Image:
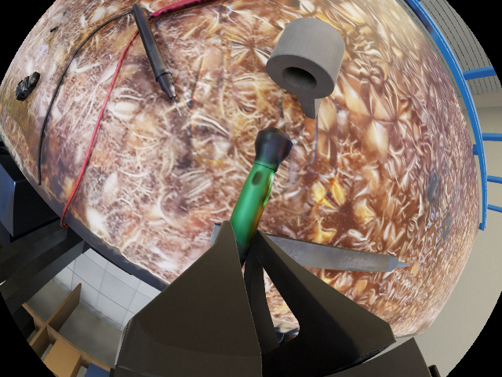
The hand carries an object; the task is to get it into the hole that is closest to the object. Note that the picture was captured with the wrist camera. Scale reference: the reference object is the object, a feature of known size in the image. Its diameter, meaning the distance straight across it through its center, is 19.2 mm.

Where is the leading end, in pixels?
[277, 132]
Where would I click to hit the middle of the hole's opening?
[299, 78]
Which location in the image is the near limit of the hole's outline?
[303, 69]
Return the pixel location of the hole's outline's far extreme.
[295, 87]
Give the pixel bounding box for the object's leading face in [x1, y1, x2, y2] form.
[263, 125, 292, 139]
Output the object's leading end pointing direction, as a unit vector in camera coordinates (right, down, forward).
[0.35, -0.94, -0.04]
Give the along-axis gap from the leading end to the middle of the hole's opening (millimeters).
39.5 mm
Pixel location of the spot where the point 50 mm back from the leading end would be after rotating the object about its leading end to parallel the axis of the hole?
[240, 221]
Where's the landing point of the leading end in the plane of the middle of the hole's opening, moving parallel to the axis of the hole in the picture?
[301, 74]
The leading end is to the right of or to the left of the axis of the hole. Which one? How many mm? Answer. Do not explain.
right, 0.2 mm
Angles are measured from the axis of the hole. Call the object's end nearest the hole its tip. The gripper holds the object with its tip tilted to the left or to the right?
The tip is tilted to the left.
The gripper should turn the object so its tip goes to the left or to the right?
So the tip goes to the right.
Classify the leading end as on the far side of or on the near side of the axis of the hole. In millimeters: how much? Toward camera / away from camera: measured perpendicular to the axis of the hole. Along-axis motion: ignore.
near side, 5.0 mm
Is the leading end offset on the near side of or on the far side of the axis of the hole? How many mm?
near side, 5.0 mm
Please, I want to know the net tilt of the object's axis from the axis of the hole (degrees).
2°
